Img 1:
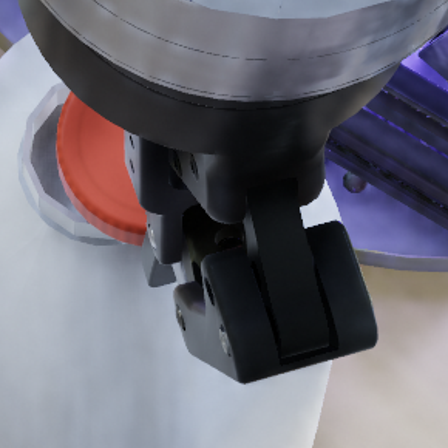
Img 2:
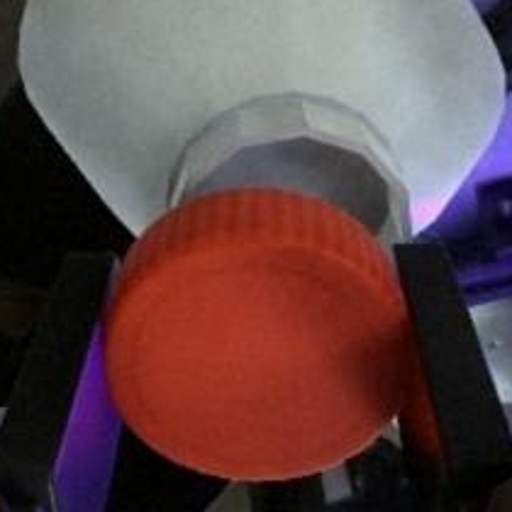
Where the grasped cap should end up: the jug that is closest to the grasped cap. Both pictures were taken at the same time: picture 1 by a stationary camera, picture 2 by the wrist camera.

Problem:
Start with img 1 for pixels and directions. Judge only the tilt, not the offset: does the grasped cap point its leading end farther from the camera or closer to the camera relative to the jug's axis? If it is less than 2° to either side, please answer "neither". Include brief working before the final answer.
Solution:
If it were straight, the grasped cap would be seen about 18° from end-on
It's seen about 15° from end-on
Its tail end leans 18 - 15 = 3° closer to the camera, so its leading end points farther from the camera
Answer: Farther
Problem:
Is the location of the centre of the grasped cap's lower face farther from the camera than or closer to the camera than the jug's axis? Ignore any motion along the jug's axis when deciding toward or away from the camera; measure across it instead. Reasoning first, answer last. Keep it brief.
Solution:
Img 1: leading end at (154, 154), jug at (105, 146)
Img 2: leading end at (256, 307), jug at (292, 240)
Let g be the gap along the axis, d the offset away from img 1's camera, and s the offset to the right in img 1
s ≈ 10.1 mm
In img 1 it looks -1.3 mm out along the axis: 0.32 g + 0.95 d - 0.02 s = -1.3
In img 2 it looks 8.6 mm out along the axis: 0.55 g + 0.36 d + 0.76 s = 8.6
Solving: g = 3.1 mm, d = -2.2 mm
Answer: Closer
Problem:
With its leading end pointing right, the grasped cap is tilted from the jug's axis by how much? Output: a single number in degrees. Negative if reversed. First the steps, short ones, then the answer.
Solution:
Leading end at (154, 154)
10 mm back along its center line: (155, 141)
If it were straight, that would be at (155, 139)
The difference has a component of 0.1 px left
At about 4.94 px/mm, that's 0.1 / 4.94 = 0.0 mm
Its tail end leans asin(0.0 / 10) = 0° that way
Answer: 0
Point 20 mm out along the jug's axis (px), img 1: (106, 115)
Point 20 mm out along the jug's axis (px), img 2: (307, 335)
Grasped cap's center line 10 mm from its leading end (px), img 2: (255, 355)
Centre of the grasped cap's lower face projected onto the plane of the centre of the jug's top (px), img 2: (255, 293)
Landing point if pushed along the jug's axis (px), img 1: (154, 159)
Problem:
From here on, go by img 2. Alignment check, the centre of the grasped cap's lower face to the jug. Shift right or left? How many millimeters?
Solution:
Right, 5.9 mm
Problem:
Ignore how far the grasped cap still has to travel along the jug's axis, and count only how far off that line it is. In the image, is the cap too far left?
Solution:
Yes
